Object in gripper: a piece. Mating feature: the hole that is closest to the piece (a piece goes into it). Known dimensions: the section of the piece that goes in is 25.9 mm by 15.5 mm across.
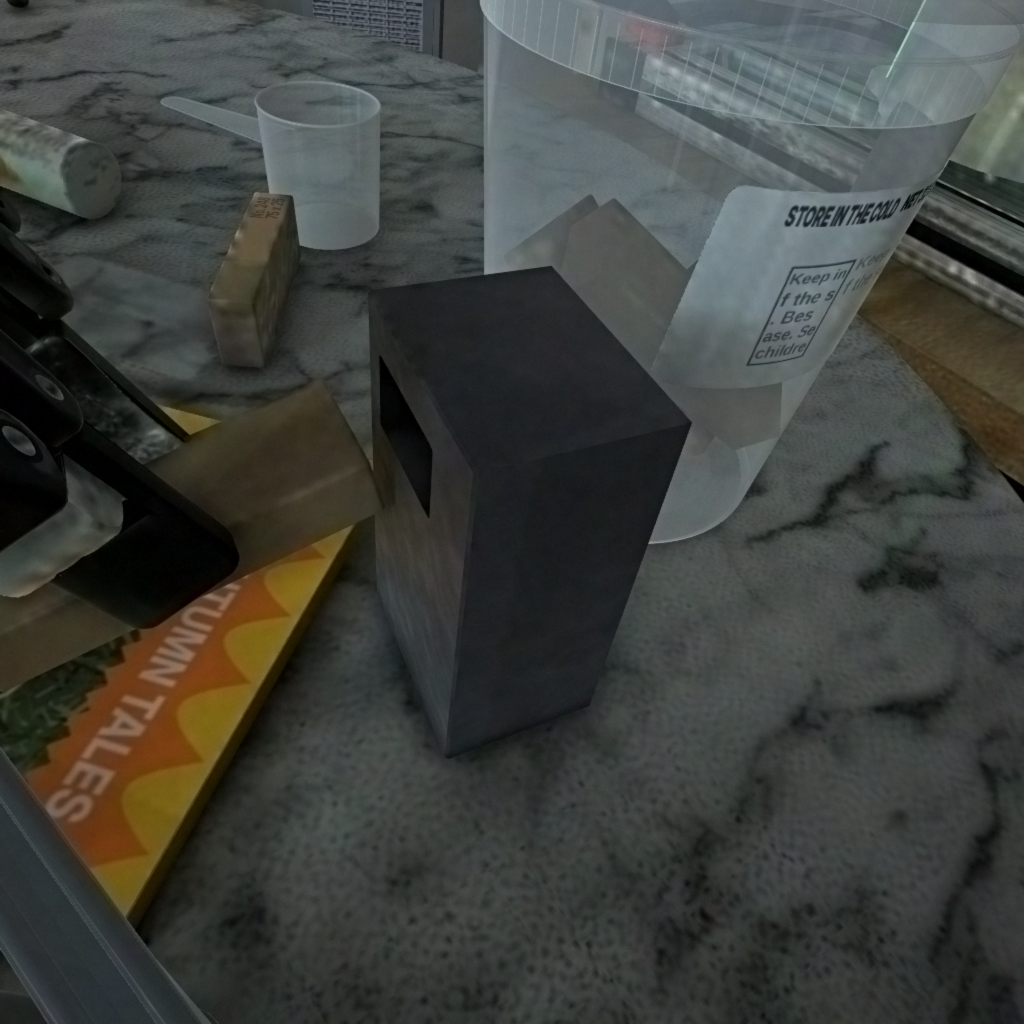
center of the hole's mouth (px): (403, 435)
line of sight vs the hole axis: 75°
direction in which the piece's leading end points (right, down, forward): [0.88, -0.42, 0.22]
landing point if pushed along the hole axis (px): (377, 438)
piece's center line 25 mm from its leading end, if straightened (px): (223, 470)

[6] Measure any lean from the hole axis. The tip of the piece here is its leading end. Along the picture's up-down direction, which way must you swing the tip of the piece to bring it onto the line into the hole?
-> Downward

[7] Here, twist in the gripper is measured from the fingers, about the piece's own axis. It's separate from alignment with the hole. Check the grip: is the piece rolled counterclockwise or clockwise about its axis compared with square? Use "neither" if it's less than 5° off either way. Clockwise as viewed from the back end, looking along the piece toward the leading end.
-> clockwise

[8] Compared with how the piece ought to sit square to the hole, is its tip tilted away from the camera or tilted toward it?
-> Toward it

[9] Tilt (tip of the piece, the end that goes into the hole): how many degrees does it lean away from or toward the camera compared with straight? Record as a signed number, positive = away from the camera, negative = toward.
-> -7°

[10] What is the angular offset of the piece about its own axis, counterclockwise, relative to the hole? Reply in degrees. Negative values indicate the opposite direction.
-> -4

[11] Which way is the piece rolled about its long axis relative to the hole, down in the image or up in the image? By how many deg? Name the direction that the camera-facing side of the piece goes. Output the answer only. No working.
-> 4° down

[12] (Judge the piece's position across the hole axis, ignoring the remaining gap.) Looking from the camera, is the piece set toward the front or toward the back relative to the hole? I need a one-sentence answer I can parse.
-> It is set toward the back.

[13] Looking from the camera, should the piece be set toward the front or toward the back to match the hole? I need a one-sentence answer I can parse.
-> It should be set toward the front.
